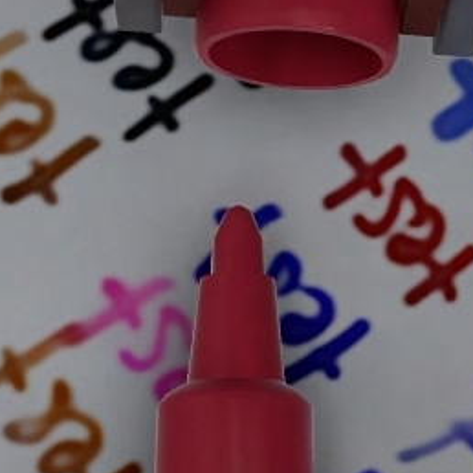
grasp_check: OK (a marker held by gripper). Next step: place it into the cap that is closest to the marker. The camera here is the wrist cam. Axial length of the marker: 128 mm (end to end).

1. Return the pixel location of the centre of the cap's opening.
(295, 59)
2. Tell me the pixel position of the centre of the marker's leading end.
(238, 202)
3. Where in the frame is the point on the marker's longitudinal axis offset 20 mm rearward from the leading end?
(235, 433)
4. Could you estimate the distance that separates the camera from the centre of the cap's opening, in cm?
12.4 cm
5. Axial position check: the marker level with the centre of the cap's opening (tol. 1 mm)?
No
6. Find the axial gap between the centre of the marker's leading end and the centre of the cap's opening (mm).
8.7 mm
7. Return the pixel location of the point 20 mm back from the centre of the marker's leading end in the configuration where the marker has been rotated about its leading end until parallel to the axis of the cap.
(222, 433)
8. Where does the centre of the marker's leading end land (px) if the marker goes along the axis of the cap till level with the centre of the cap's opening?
(245, 107)
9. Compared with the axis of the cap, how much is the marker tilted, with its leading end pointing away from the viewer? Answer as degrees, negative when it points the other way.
1
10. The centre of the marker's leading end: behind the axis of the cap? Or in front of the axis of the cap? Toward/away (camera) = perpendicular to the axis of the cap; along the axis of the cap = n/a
Behind
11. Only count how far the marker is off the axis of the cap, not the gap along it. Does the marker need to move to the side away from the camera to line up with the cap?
No
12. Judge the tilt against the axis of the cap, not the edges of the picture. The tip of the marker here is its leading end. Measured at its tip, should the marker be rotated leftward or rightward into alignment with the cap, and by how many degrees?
Rightward, 3°
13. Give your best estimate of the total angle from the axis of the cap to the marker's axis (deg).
3°
